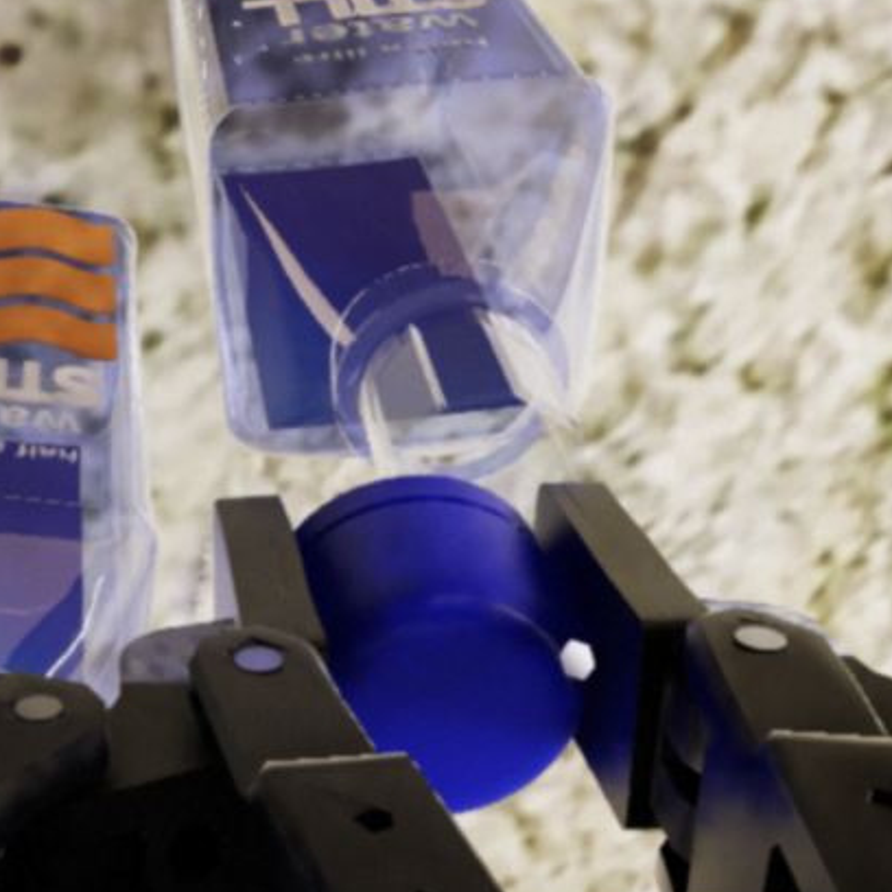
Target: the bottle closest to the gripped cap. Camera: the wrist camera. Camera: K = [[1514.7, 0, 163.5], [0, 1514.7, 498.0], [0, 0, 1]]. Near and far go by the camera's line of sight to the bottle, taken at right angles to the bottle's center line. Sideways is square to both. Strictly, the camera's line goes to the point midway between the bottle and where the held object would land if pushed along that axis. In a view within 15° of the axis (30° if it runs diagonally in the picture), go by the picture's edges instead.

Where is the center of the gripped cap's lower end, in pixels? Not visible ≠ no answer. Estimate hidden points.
x=404, y=590
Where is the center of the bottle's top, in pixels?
x=486, y=476
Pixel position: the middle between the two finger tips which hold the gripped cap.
x=400, y=578
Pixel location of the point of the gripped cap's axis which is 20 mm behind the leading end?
x=437, y=707
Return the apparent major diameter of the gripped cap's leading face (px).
279 px
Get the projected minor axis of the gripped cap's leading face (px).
216 px
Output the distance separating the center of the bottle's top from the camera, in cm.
19.3 cm
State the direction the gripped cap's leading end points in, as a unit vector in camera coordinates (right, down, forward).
[-0.04, -0.55, 0.83]
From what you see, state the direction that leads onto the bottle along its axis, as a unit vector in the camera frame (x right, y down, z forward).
[-0.05, -0.58, 0.81]
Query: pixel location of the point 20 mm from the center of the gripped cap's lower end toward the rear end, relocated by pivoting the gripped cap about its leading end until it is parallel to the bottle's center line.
x=438, y=712
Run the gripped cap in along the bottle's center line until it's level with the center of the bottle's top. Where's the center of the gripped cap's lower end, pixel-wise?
x=376, y=493
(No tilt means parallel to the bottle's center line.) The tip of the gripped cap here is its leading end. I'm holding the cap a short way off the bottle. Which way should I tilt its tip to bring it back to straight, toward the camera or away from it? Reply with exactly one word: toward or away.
toward
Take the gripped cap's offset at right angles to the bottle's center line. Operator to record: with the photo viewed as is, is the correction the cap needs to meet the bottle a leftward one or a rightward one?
Rightward
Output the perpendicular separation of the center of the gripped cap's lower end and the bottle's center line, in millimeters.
13.7 mm
